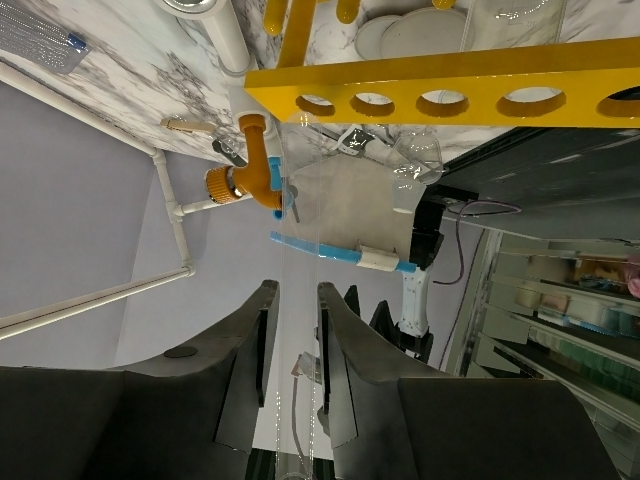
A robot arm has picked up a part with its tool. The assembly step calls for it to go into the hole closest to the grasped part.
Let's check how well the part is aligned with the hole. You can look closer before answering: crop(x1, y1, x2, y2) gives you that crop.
crop(180, 0, 410, 230)
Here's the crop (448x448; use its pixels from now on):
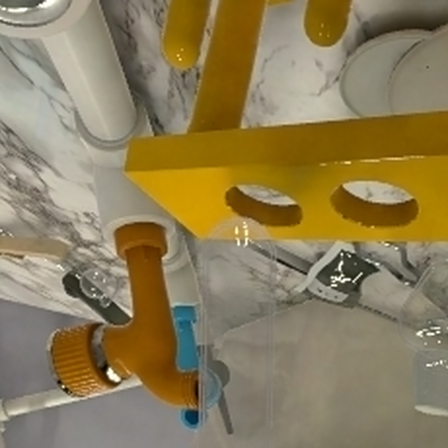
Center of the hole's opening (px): x=263, y=208
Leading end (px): x=240, y=220
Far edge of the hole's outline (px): x=259, y=224
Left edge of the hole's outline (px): x=224, y=196
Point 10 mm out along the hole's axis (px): x=256, y=243
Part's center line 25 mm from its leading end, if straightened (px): x=220, y=312
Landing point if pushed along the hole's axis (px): x=246, y=191
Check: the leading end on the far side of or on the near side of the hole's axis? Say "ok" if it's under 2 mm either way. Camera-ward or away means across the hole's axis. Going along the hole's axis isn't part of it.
Near side
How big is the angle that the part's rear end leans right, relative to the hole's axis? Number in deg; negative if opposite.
10.9
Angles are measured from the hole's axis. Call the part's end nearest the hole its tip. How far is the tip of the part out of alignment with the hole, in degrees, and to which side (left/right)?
10.9 degrees, left
